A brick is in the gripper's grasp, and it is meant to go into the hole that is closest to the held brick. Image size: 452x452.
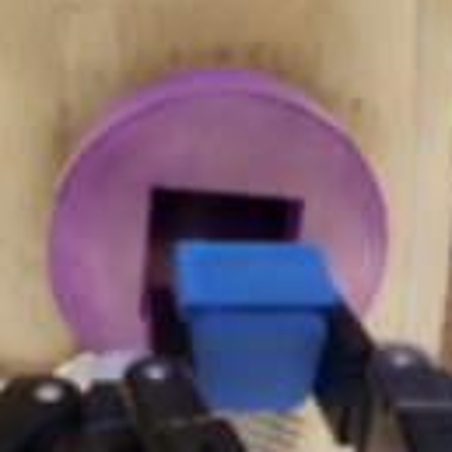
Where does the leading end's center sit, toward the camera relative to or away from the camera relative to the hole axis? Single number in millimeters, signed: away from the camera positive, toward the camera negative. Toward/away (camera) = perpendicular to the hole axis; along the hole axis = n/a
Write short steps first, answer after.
Leading end at (239, 294), hole at (220, 262)
Gap along the axis ≈ 9.9 mm
Pushed straight in, it lands at (234, 273)
Its miss has a component of 14.1 px away from the camera
Scale that way ≈ 3.62 px/mm
Offset = 14.1 / 3.62 = 3.9 mm
So: +3.9

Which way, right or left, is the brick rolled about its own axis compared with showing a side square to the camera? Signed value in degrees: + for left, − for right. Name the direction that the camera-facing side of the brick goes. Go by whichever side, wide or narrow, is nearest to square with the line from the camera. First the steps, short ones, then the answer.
Across its leading end, its midline runs from (170, 294) to (305, 294)
Square to the camera, that would run from (171, 308) to (306, 280)
So it's rolled about 16° right
So: -16

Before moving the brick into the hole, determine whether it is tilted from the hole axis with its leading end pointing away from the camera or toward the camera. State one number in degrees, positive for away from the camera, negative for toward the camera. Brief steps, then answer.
If it were straight, the brick would be seen about 32° from end-on
It's seen about 45° from end-on
Its back end leans 45 - 32 = 13° away from the camera, so its leading end points toward the camera
So: -13

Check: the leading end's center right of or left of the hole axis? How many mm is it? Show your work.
Leading end at (239, 294), hole at (220, 262)
Gap along the axis ≈ 9.9 mm
Pushed straight in, it lands at (234, 273)
Its miss has a component of 12.0 px right
Scale that way ≈ 4.15 px/mm
Offset = 12.0 / 4.15 = 2.9 mm
So: Right, 2.9 mm

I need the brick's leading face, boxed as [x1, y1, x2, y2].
[165, 240, 319, 342]

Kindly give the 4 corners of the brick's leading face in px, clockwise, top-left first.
(175, 240), (319, 241), (292, 340), (165, 342)

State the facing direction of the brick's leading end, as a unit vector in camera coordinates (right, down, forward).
[-0.04, -0.61, 0.79]

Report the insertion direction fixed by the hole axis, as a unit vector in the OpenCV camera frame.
[0.01, -0.41, 0.91]

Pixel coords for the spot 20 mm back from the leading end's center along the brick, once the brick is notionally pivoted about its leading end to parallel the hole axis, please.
(249, 343)

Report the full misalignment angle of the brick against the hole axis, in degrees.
14°
